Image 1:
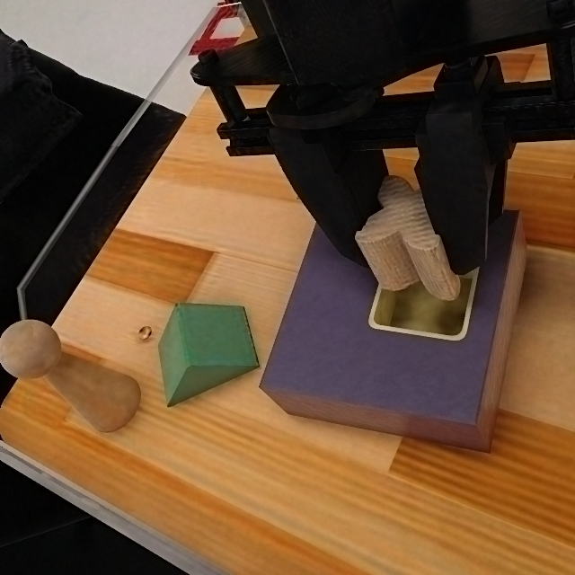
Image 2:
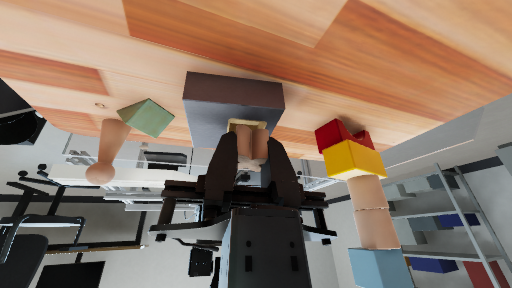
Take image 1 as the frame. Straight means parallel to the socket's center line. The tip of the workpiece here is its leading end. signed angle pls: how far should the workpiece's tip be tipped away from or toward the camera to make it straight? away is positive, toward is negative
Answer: +5°
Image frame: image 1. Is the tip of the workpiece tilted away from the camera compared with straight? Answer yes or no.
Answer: no
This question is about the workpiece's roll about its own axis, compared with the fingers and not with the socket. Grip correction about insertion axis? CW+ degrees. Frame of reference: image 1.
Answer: -3°
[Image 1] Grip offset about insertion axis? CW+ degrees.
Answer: +3°
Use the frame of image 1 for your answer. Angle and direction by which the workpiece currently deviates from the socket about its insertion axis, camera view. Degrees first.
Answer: 5° clockwise
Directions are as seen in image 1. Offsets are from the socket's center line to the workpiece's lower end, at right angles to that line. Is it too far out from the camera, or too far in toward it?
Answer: Too far out from the camera, 3.7 mm.
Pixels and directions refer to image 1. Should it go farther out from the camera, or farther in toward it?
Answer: Farther in toward the camera, 3.7 mm.
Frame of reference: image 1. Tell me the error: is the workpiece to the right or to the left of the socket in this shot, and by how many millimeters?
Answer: To the right, 4.7 millimeters
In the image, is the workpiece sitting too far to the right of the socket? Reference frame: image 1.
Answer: Yes
